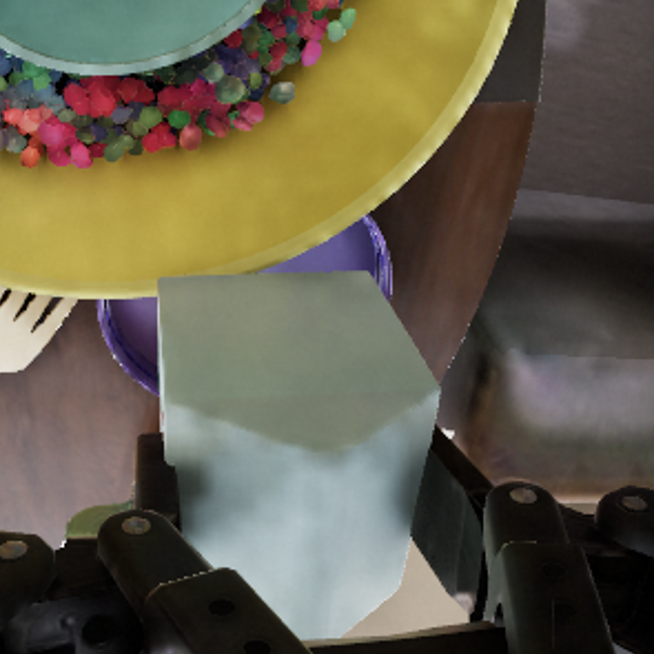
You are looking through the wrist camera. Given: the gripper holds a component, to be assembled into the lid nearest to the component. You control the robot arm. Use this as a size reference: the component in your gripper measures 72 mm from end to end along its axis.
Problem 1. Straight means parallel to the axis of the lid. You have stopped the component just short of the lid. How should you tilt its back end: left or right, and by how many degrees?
Left, 2°
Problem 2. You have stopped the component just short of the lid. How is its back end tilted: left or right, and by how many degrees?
Right, 2°
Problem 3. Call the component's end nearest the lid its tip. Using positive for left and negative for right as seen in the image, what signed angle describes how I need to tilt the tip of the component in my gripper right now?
-2°
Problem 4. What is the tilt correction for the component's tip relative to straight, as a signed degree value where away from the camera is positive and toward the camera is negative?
-7°
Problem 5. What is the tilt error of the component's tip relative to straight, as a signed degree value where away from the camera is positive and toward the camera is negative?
+7°
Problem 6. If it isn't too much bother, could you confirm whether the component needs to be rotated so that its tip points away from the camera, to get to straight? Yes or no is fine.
No
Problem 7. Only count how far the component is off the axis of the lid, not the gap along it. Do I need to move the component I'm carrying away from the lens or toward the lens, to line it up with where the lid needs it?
I need to move it away from the lens.
